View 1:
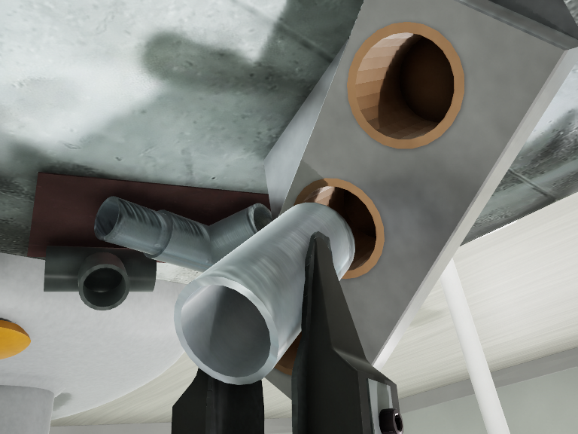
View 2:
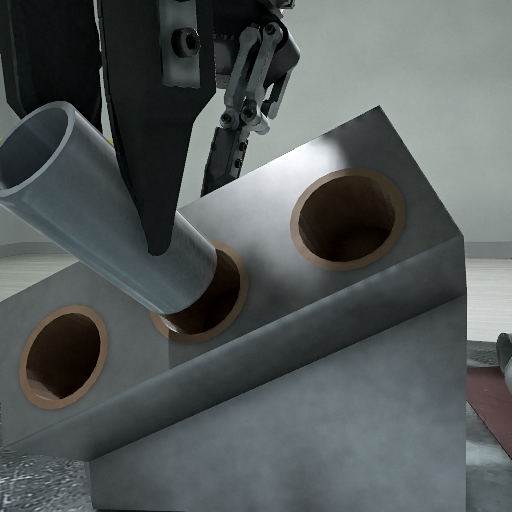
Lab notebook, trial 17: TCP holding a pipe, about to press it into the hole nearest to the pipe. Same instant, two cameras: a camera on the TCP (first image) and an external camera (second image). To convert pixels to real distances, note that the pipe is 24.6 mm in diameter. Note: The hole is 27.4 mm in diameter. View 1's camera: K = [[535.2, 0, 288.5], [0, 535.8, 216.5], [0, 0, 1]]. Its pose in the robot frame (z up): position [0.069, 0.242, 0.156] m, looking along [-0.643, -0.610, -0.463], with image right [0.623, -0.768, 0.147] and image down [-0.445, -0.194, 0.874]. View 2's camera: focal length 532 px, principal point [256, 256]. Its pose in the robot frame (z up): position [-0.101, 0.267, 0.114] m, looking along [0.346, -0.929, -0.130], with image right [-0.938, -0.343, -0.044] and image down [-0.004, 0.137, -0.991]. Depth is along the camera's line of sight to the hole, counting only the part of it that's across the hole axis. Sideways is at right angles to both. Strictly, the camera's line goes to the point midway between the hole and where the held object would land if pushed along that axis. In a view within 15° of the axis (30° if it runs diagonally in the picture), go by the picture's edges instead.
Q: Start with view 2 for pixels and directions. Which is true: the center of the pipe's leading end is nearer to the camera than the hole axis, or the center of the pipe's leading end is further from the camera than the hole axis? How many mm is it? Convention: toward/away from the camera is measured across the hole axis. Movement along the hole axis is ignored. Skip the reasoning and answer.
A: Nearer, 0.4 mm
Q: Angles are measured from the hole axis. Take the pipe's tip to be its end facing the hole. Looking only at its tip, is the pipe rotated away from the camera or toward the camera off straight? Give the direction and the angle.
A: Toward the camera, 9.9°
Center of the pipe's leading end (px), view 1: [314, 242]
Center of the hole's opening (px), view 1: [335, 229]
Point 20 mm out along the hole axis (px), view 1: [301, 251]
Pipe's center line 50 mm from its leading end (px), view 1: [231, 324]
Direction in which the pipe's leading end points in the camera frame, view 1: [0.39, -0.30, 0.87]
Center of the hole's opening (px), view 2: [197, 289]
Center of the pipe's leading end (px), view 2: [178, 273]
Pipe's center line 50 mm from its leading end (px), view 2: [39, 157]
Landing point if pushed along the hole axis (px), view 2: [198, 289]
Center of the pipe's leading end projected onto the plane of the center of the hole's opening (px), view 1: [334, 230]
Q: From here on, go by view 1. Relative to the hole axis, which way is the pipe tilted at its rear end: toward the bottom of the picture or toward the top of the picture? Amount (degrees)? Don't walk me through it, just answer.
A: Down, 5.9°
